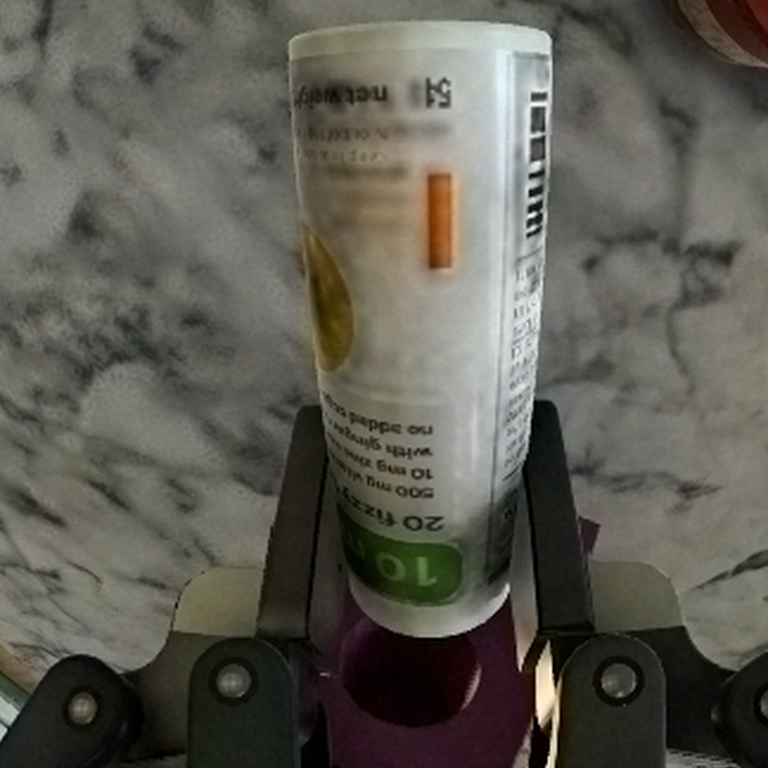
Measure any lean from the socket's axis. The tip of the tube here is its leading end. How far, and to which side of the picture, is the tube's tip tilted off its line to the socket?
9.6° to the right
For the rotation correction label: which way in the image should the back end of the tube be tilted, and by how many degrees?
Right, 9.6°
